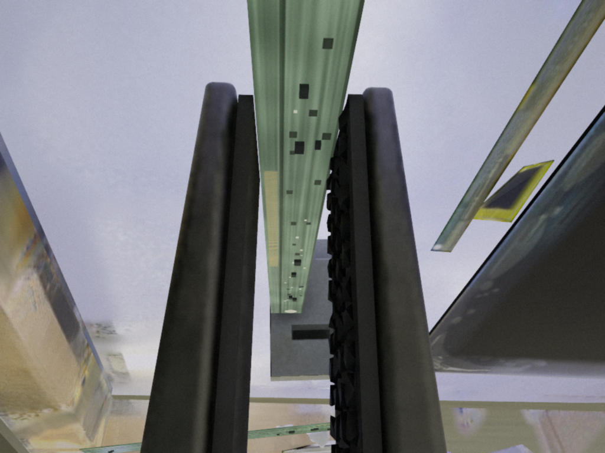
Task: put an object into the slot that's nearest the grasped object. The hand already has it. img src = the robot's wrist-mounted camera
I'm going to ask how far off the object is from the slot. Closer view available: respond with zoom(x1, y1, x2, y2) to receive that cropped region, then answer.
zoom(230, 230, 390, 390)
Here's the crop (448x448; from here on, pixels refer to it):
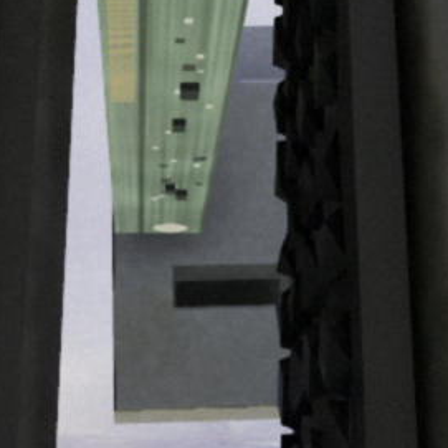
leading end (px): (158, 229)
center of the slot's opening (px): (232, 285)
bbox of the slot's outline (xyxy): [172, 263, 292, 307]
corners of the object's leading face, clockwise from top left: (115, 225), (202, 226), (202, 233), (114, 232)
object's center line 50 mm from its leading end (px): (165, 122)
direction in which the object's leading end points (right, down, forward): [-0.05, 0.39, 0.92]
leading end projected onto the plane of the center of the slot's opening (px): (157, 239)
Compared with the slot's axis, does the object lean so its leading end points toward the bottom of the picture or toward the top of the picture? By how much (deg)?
down, 1 degree
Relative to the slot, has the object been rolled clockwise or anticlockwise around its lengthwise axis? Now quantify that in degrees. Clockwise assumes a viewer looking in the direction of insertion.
clockwise, 2 degrees
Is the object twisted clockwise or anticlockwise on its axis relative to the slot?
clockwise
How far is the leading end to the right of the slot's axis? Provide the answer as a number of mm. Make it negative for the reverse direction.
-11
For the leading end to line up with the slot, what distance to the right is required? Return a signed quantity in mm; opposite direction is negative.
11
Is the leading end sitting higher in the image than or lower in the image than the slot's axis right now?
higher
